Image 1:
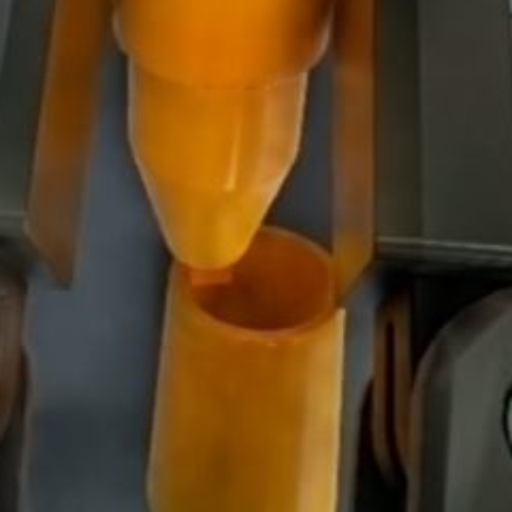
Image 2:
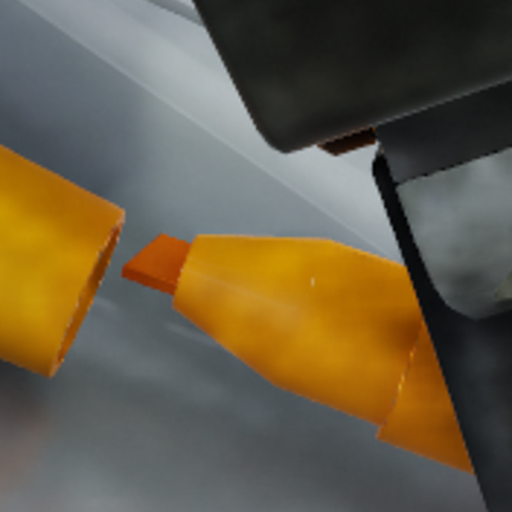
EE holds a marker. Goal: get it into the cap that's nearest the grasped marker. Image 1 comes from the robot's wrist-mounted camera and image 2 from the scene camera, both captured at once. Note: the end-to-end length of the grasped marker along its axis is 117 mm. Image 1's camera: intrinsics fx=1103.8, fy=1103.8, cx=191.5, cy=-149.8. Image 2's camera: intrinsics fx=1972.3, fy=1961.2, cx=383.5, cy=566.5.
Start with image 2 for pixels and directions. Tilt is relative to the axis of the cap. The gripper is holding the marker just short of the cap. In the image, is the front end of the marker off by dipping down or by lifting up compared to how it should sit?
down

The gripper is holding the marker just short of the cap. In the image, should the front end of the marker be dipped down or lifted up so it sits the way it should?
up

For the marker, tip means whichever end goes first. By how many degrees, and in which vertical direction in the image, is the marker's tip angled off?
4.8° down

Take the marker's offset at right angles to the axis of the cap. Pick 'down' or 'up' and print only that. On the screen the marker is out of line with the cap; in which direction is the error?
up

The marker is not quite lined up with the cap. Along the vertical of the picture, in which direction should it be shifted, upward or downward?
Downward

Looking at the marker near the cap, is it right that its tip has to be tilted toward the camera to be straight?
Yes

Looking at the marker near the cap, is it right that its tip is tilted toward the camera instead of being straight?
No

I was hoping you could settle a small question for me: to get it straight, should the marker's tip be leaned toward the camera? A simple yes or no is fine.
Yes

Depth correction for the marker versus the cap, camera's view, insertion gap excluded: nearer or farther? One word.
nearer

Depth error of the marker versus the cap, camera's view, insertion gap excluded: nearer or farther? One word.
farther
